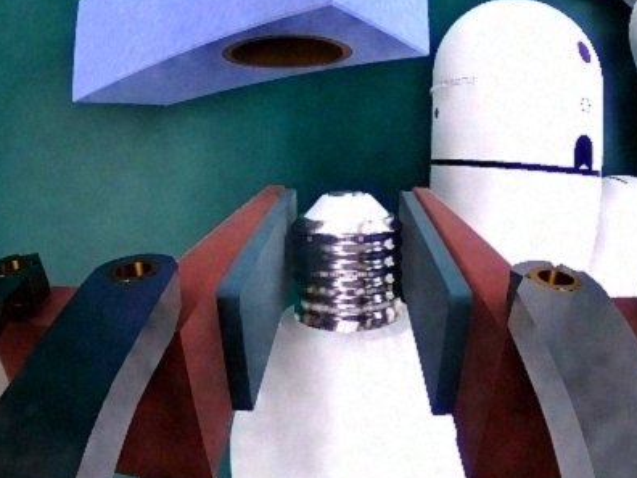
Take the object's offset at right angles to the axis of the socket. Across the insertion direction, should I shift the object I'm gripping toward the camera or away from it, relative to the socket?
I should shift it away from the camera.

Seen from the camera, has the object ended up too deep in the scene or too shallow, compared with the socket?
Too shallow

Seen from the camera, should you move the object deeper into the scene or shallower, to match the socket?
Deeper

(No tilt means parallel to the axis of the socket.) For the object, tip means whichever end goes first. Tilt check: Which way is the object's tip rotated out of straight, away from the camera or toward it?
The tip is rotated 2° toward the camera.

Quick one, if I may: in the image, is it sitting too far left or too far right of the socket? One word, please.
right
